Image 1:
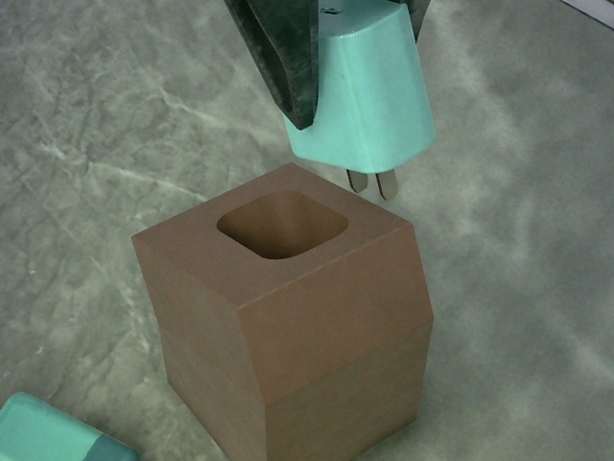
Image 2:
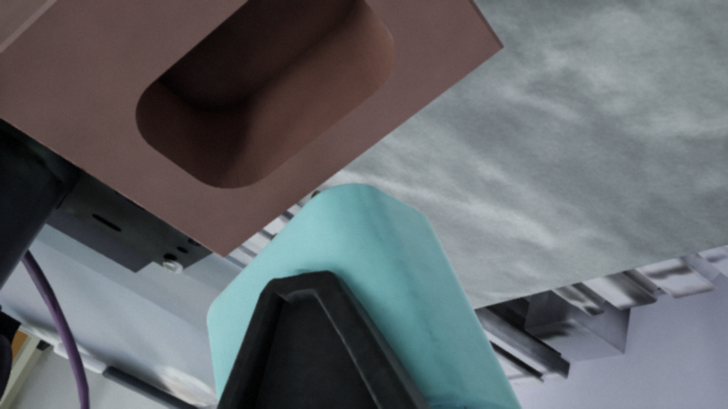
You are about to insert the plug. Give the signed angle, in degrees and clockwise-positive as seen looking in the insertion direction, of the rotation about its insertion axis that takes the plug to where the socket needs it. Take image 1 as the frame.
+12°

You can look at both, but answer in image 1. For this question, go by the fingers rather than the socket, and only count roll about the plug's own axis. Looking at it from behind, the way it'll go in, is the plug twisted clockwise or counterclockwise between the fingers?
counterclockwise

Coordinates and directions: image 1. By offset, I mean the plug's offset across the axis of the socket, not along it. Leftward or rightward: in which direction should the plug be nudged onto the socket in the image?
Leftward

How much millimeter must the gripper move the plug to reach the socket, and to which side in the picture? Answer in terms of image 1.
29.0 mm to the left
